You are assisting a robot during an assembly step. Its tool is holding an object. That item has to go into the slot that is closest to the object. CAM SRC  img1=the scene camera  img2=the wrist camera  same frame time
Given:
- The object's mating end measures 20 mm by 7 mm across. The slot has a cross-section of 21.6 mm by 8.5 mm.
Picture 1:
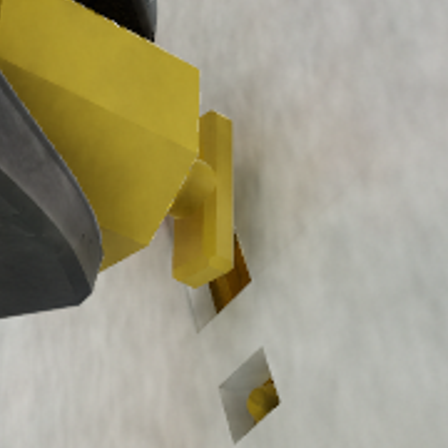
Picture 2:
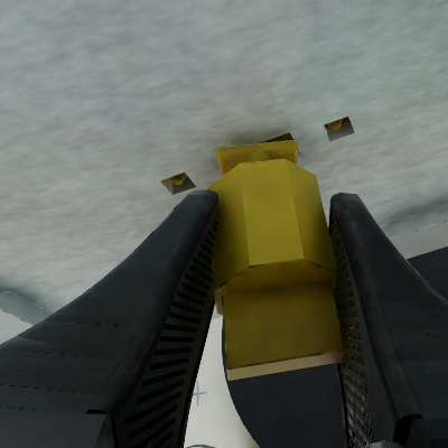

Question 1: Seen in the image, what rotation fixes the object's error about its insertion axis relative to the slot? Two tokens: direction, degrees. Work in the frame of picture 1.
anticlockwise 20
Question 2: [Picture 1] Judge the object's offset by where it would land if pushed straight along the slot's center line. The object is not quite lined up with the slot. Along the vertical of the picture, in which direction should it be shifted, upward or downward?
Downward
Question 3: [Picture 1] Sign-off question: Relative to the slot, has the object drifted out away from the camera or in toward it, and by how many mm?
In toward the camera, 5 mm
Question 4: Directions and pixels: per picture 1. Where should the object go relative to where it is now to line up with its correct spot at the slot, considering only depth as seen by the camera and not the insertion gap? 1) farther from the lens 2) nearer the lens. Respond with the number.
1
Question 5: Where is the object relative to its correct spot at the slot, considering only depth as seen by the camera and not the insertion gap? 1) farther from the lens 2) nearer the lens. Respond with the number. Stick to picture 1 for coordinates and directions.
2
